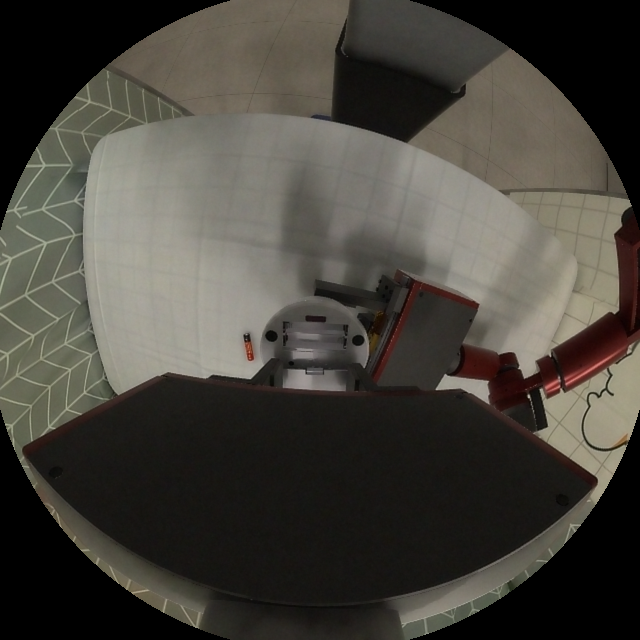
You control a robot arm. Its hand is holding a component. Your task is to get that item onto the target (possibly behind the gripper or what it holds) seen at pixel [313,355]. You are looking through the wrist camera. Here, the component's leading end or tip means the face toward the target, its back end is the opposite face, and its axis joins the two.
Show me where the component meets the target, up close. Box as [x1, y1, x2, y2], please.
[230, 240, 440, 450]
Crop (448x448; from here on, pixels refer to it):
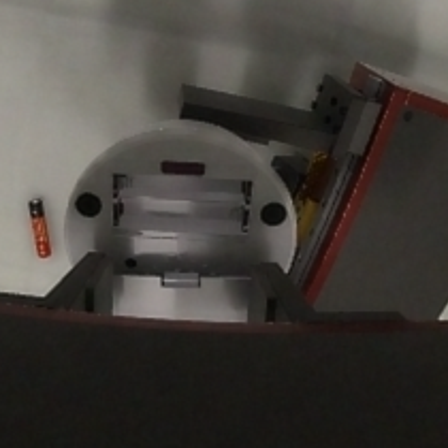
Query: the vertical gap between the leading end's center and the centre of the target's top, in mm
5
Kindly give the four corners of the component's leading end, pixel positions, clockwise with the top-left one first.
[165, 271], [198, 272], [198, 277], [165, 277]
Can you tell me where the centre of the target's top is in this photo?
[178, 246]
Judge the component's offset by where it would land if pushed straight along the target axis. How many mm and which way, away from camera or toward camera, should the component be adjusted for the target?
9 mm toward the camera.
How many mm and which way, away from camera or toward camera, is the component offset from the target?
9 mm away from the camera.
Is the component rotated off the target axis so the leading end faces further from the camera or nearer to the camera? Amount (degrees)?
Unclear from this view: somewhere between 17° nearer and 11° further. I'd look again from closer, or from another side.
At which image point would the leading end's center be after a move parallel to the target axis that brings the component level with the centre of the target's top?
[182, 267]
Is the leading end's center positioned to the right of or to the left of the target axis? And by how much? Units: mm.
2 mm right
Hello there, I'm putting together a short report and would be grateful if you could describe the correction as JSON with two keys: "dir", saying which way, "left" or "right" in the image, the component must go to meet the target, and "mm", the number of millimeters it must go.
{"dir": "left", "mm": 2}
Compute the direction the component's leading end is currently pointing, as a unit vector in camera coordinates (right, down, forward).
[0.02, -0.31, 0.95]
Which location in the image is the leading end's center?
[181, 274]
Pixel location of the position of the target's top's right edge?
[295, 252]
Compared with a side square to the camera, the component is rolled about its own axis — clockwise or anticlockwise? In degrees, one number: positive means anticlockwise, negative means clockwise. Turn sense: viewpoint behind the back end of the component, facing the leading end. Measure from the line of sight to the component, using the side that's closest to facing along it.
+3
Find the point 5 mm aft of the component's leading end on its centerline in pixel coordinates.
[181, 281]
